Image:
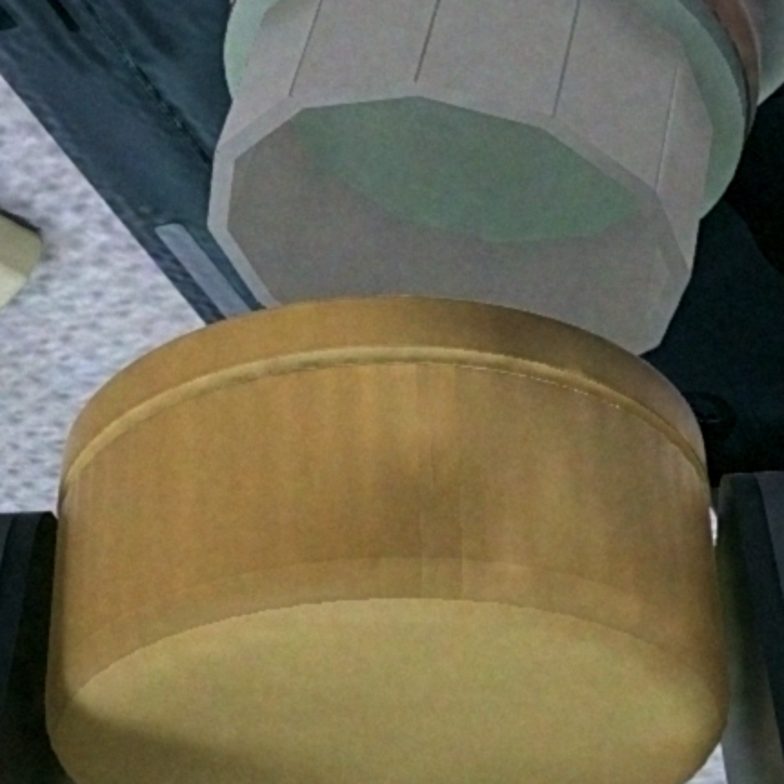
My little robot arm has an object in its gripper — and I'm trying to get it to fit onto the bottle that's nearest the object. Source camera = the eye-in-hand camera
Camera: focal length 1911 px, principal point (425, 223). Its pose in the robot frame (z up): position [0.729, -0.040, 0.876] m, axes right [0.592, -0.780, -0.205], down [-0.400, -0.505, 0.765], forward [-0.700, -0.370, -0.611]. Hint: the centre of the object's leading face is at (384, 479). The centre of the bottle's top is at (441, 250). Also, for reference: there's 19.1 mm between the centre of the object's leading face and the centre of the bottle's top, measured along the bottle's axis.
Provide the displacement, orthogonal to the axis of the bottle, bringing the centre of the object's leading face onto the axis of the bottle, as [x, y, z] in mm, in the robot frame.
[-0.7, -0.3, 0.0]
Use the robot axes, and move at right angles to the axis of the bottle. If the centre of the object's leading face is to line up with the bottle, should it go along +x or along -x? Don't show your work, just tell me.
-x
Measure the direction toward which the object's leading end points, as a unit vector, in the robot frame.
[-0.13, 0.19, -0.97]
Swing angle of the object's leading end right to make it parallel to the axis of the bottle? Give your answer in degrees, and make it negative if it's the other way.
+14
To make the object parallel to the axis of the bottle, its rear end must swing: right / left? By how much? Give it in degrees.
left, 14°
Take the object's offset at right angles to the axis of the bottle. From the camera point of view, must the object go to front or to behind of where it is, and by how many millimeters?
To behind, 0.8 mm
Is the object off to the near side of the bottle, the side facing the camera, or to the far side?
near
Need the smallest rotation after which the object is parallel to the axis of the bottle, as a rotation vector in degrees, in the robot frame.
[-11, -8, 0]
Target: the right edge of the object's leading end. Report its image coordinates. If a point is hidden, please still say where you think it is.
(693, 494)
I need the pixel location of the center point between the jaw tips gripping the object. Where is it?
(395, 656)
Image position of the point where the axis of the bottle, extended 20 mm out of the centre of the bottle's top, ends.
(377, 497)
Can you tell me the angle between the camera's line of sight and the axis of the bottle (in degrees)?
53°
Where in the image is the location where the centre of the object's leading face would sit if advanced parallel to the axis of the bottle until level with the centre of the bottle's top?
(445, 244)
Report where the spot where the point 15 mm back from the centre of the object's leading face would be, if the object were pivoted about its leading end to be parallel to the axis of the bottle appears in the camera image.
(327, 698)
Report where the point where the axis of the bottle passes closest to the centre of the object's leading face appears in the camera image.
(380, 484)
